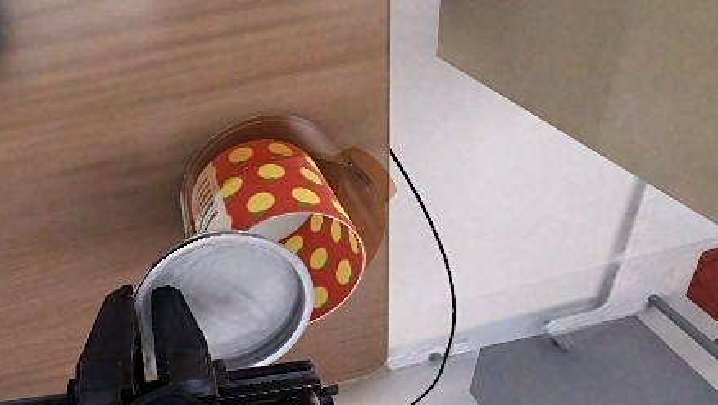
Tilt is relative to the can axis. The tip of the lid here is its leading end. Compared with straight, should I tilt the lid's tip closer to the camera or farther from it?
Closer to the camera.
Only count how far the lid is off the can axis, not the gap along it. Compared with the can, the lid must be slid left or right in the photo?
Right
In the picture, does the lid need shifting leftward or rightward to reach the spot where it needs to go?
It needs shifting rightward.
